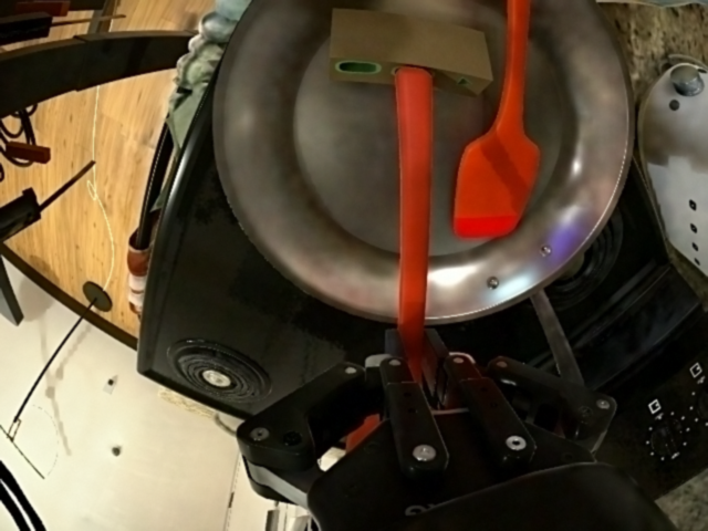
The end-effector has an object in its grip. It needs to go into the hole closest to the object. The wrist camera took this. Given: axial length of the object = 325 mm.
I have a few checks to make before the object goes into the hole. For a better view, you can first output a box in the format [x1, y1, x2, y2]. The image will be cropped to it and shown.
[320, 0, 510, 190]
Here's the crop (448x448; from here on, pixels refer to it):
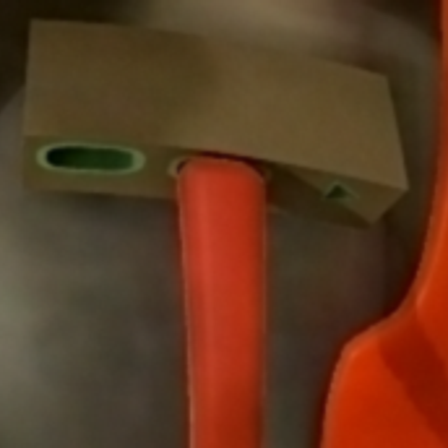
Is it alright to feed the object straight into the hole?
Not yet. Swing the object's rear end 7° to the near side, pivoting on its leading end. Move the object 7 mm to the far side. Then guide it straight in.
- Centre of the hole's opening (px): (220, 172)
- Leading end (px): (220, 163)
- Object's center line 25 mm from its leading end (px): (223, 258)
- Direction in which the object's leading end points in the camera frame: [0.01, -0.99, -0.15]
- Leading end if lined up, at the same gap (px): (220, 179)
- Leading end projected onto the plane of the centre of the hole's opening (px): (219, 155)
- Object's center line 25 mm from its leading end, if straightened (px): (225, 253)
